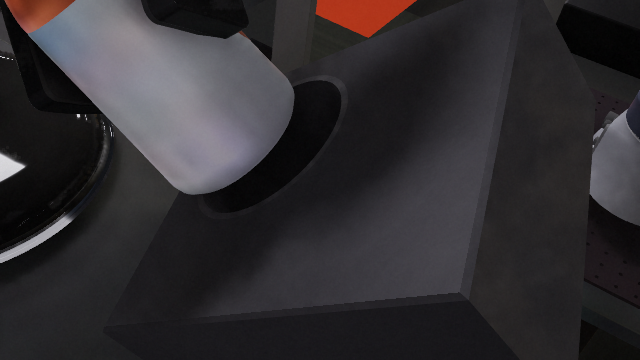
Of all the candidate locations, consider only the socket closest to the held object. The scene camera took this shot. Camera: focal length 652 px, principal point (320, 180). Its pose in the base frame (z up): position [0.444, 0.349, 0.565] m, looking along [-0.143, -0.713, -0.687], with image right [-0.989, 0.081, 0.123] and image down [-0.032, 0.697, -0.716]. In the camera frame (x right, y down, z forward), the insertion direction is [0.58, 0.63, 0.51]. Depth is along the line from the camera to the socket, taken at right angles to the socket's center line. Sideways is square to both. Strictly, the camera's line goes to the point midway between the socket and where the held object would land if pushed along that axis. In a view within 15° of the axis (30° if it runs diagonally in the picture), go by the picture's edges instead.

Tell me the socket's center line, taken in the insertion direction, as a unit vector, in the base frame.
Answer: [-0.67, 0.12, -0.73]
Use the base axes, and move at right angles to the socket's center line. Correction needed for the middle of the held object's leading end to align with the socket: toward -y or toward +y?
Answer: +y
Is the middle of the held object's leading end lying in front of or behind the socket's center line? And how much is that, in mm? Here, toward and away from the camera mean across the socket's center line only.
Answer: behind, 5 mm
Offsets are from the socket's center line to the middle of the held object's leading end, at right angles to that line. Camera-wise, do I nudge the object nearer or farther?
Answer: nearer
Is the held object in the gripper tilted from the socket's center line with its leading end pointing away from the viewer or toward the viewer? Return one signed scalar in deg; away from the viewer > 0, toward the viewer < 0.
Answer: 1.2
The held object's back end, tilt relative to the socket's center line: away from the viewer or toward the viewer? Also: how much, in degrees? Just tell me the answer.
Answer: toward, 1.2°
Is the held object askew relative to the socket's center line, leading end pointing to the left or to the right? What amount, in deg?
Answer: left, 0.2°
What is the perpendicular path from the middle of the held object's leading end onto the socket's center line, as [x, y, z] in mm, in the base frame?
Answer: [-4.5, 2.7, 4.6]
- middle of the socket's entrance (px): (269, 143)
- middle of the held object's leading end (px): (239, 140)
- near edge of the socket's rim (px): (299, 173)
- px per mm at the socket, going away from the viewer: 1.9
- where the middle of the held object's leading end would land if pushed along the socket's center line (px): (247, 149)
